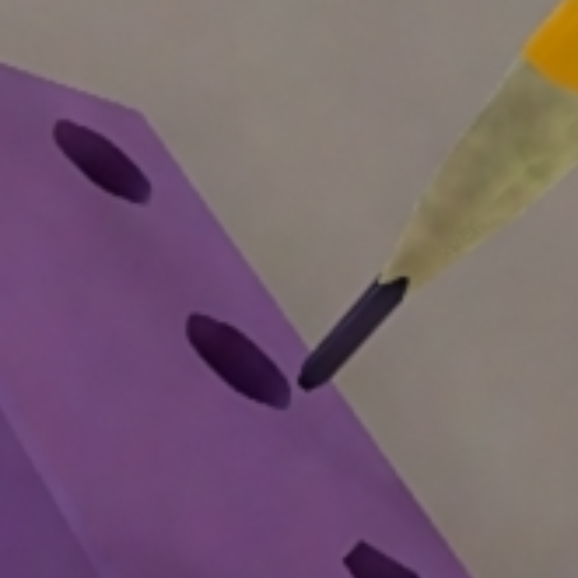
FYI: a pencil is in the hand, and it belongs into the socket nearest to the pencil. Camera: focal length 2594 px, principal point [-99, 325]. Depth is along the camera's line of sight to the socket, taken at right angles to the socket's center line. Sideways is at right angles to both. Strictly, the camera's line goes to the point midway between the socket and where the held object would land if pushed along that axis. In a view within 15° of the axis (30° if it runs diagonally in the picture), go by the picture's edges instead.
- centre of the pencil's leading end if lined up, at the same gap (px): [264, 331]

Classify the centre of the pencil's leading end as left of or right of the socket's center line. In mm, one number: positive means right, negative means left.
4.2
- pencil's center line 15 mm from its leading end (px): [453, 216]
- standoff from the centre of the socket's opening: 2.7 mm
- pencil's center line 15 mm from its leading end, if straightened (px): [453, 216]
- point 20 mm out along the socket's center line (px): [433, 135]
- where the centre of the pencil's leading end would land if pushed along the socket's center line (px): [276, 416]
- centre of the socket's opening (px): [238, 360]

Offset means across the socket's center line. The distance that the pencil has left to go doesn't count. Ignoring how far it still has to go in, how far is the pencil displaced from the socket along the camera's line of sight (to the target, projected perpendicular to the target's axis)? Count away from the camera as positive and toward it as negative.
-3.1 mm
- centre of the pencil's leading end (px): [302, 386]
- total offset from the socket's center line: 5.2 mm
